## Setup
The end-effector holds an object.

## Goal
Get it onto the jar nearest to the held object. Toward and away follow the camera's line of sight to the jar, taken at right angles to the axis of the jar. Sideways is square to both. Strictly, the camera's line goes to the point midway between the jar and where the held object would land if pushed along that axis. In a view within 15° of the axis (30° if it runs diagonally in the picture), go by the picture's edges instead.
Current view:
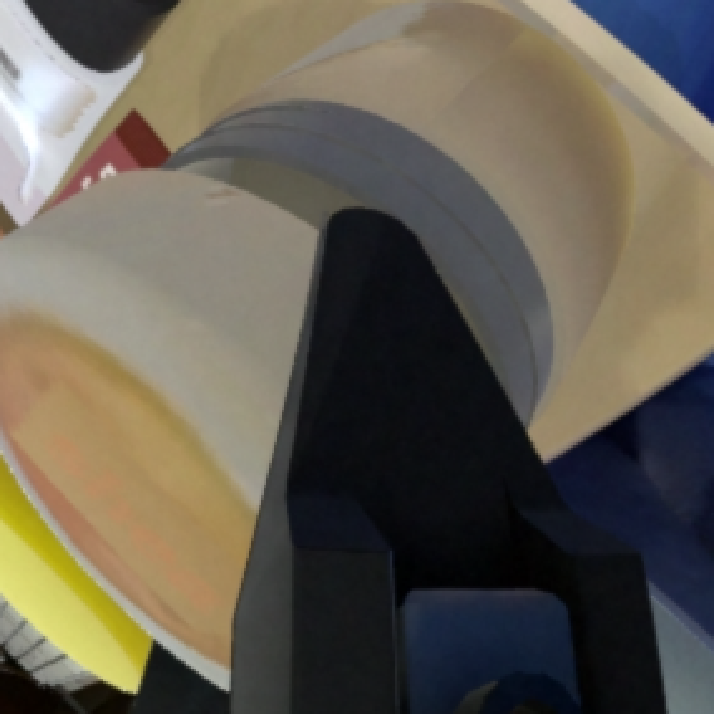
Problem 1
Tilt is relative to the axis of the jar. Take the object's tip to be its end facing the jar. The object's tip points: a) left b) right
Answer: b
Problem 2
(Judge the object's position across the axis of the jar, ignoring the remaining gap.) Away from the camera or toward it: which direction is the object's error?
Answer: Toward the camera.
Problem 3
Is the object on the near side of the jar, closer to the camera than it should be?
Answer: Yes
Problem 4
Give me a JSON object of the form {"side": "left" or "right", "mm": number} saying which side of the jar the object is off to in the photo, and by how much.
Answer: {"side": "right", "mm": 3.5}
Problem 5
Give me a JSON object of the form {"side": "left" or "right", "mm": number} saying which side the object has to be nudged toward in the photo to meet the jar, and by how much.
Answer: {"side": "left", "mm": 3.5}
